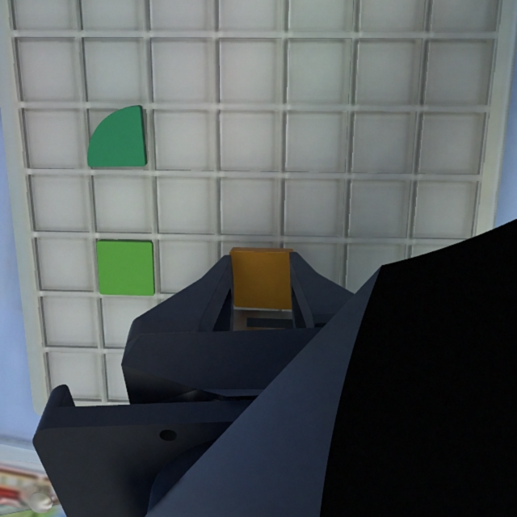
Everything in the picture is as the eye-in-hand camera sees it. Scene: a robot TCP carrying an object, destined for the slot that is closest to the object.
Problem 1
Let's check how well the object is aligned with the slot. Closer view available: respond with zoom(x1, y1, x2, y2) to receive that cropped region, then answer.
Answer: zoom(190, 210, 340, 360)
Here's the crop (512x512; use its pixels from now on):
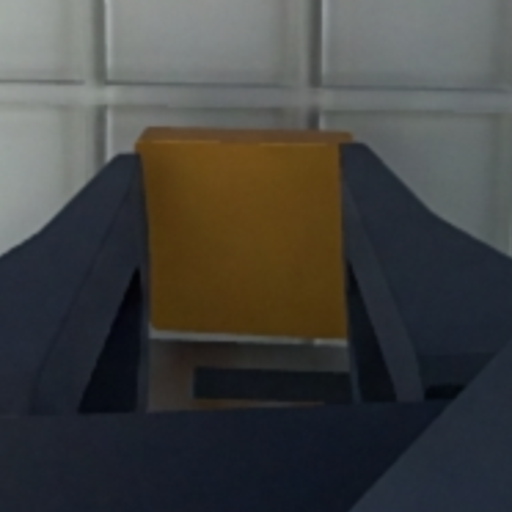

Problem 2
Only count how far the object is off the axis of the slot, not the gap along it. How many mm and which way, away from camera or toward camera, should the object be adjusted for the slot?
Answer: 9.6 mm toward the camera.

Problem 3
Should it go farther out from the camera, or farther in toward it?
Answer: Farther in toward the camera, 9.6 mm.

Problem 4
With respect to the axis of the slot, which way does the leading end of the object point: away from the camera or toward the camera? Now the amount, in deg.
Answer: 3° toward

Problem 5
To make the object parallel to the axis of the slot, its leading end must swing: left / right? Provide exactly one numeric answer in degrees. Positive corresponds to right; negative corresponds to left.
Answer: -4

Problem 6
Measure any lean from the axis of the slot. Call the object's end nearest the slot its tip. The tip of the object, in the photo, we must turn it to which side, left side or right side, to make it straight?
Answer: left

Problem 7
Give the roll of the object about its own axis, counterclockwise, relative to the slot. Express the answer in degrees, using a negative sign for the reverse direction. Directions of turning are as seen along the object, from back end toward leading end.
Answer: -8

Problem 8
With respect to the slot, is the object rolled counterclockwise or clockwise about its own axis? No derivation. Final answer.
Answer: Clockwise

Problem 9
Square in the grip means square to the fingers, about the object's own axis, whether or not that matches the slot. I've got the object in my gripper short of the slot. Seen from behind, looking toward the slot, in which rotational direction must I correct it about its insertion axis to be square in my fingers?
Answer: Counter-clockwise

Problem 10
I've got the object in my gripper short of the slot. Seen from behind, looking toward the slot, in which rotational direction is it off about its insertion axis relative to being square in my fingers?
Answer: Clockwise
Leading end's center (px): [256, 327]
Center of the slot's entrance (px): [306, 386]
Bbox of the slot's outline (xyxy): [188, 366, 424, 407]
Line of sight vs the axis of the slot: 56°
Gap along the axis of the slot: 2.1 mm
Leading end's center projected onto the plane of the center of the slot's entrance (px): [256, 341]
